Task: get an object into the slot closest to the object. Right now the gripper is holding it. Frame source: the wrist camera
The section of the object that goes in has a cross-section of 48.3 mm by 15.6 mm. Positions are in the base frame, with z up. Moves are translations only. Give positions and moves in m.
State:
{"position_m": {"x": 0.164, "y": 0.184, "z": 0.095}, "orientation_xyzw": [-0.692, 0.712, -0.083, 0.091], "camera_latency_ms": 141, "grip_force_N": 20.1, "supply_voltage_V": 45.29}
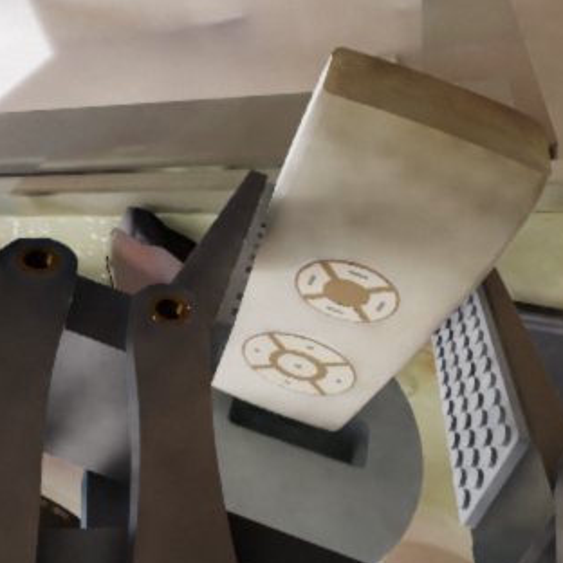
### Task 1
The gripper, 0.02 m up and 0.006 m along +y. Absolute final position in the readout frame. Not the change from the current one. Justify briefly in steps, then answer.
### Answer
Now at {"x": 0.164, "y": 0.184, "z": 0.095}
Move by {"x": 0.000, "y": 0.006, "z": 0.020}
x: 0.164 + 0.000 = 0.164
y: 0.184 + 0.006 = 0.190
z: 0.095 + 0.020 = 0.115
=> {"x": 0.164, "y": 0.190, "z": 0.115}
